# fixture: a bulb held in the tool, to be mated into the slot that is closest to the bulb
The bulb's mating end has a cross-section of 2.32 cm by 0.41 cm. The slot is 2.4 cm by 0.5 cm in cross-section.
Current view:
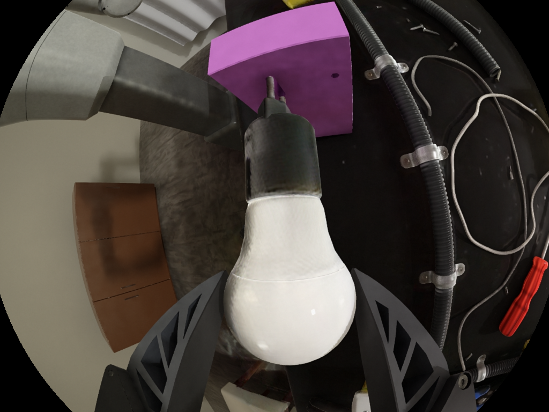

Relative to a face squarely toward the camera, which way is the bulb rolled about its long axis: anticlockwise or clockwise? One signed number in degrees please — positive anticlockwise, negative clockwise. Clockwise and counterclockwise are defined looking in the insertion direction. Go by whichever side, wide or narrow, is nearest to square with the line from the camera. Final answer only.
18
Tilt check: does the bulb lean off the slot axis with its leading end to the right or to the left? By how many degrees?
0 degrees
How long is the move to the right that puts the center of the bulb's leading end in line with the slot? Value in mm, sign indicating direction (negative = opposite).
0.0
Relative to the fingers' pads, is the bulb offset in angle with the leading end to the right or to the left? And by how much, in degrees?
2 degrees left
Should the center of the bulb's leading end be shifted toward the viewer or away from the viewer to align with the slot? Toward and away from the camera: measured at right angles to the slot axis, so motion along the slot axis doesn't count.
Away
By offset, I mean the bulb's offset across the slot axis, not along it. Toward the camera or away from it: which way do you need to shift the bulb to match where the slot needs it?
Away
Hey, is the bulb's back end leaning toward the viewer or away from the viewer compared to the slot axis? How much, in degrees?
8 degrees toward
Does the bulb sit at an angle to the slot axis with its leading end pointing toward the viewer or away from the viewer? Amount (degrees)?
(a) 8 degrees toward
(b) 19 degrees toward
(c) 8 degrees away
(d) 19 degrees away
c
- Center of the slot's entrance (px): (276, 87)
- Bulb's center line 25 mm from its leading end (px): (279, 125)
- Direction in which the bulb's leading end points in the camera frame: [-0.06, -0.99, 0.13]
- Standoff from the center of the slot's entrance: 2.7 mm
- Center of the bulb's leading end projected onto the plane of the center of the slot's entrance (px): (275, 84)
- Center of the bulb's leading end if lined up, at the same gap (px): (276, 90)
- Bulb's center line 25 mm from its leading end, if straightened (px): (279, 128)
